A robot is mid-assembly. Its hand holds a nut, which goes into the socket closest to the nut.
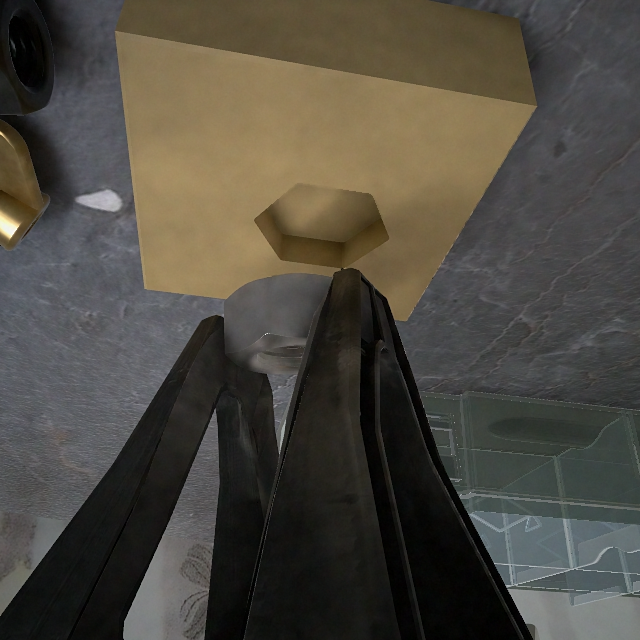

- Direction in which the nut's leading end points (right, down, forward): [-0.07, -0.94, 0.34]
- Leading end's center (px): [292, 296]
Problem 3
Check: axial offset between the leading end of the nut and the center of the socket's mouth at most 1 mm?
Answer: No
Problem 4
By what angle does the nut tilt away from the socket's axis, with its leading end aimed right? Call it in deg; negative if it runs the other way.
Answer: -7
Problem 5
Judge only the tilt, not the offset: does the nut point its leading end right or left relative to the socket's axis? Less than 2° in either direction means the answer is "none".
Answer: Left
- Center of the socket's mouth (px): [322, 229]
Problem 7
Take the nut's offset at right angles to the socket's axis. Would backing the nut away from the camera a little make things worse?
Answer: No
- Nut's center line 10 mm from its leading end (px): [295, 344]
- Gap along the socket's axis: 20 mm
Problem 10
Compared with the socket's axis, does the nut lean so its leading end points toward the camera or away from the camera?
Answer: Toward
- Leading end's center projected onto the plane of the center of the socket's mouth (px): [297, 219]
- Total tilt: 12°
